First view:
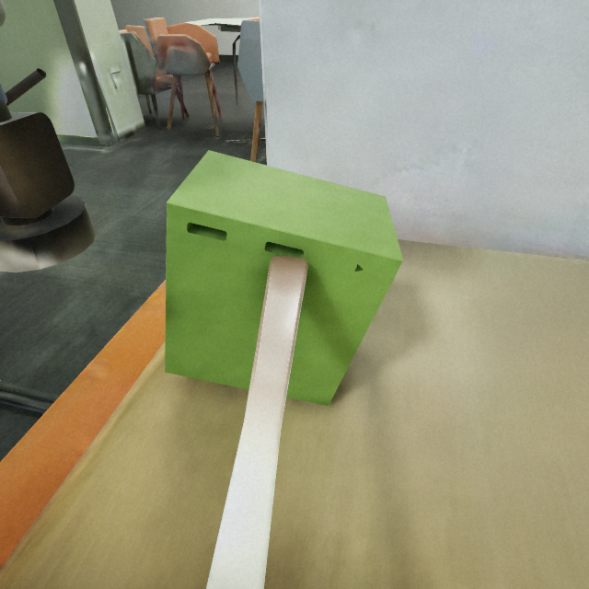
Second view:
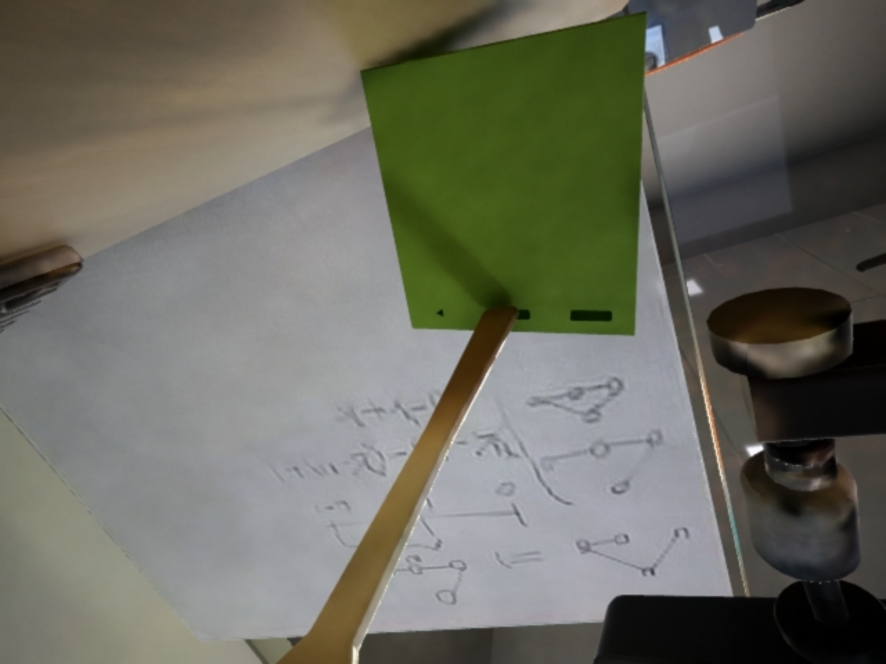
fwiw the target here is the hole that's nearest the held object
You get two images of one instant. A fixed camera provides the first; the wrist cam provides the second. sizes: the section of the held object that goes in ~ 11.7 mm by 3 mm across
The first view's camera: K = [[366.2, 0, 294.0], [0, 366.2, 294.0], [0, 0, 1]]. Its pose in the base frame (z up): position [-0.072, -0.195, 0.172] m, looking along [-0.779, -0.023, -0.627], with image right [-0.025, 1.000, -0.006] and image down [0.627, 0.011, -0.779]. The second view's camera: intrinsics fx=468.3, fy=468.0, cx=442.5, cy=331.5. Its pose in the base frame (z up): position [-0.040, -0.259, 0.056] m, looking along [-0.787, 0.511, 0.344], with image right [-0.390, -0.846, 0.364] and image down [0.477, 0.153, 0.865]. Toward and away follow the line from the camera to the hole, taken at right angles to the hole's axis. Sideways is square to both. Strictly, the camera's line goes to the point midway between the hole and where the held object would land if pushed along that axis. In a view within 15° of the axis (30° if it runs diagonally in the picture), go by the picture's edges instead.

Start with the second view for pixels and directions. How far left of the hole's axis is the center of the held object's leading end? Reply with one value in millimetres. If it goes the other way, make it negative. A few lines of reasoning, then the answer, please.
Leading end at [502, 310], hole at [511, 314]
Gap along the axis ≈ 1.2 mm
Pushed straight in, it lands at [503, 308]
Its miss has a component of 9.6 px left
Scale that way ≈ 3.12 px/mm
Offset = 9.6 / 3.12 = 3.1 mm
=> 3.1
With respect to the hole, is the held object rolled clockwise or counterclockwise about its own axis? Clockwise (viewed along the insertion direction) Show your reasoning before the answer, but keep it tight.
Across its leading end, its midline runs from [486, 312] to [518, 307]
Matched to the hole, that would run from [486, 310] to [518, 310]
So it's rolled about 10° counterclockwise
=> Counterclockwise
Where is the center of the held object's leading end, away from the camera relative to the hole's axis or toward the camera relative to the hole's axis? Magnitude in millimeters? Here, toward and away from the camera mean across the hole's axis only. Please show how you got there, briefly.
The second view: leading end at [502, 310], hole at [511, 314]
The first view: leading end at [289, 259], hole at [284, 250]
Let g be the gap along the axis, d the offset away from the second view's camera, and s the offset to the right in the second view
s ≈ -3.1 mm
In the second view it looks 0.1 mm out along the axis: 0.49 g + 0.87 d + 0.02 s = 0.1
In the first view it looks 2.5 mm out along the axis: 0.54 g - 0.7 d - 0.47 s = 2.5
Solving: g = 1.3 mm, d = -0.5 mm
=> Toward, 0.5 mm
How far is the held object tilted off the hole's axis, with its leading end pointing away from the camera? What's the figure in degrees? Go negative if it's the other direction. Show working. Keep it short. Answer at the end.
If it were straight, the held object would be seen about 29° from end-on
It's seen about 31° from end-on
Its back end leans 31 - 29 = 2° away from the camera, so its leading end points toward the camera
=> -2
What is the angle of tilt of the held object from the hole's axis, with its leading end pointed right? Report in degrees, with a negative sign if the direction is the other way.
-1
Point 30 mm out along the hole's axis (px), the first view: [272, 314]
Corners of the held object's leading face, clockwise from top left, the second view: [485, 308], [517, 303], [519, 312], [487, 316]
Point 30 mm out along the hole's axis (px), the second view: [485, 362]
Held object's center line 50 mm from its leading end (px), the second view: [452, 407]
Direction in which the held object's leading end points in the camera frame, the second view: [0.33, -0.49, 0.80]
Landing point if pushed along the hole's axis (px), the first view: [290, 257]
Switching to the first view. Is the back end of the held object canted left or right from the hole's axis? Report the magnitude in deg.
0°
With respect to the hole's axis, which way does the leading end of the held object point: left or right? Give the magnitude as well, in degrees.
0°
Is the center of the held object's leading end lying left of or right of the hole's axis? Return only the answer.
Right
